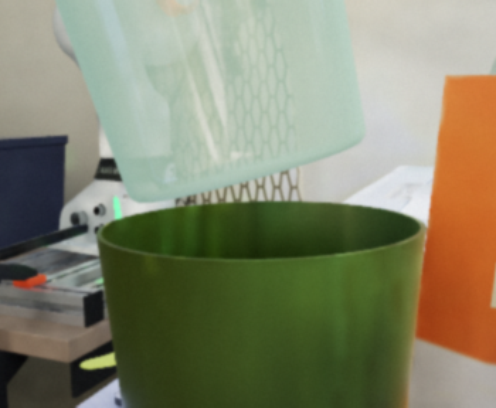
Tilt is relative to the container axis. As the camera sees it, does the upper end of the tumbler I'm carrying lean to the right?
No

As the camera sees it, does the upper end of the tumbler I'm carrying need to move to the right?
Yes

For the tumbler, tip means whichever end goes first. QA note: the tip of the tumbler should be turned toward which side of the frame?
Left

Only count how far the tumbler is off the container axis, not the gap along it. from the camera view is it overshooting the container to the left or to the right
to the left

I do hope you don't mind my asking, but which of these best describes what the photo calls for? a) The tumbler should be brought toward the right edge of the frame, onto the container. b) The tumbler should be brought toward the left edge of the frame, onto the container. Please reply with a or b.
a

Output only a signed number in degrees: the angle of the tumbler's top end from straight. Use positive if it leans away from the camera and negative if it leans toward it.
2

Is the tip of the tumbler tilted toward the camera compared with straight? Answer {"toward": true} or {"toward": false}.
{"toward": true}

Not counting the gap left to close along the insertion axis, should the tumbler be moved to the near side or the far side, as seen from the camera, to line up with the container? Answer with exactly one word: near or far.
far

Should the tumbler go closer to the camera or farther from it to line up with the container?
Farther
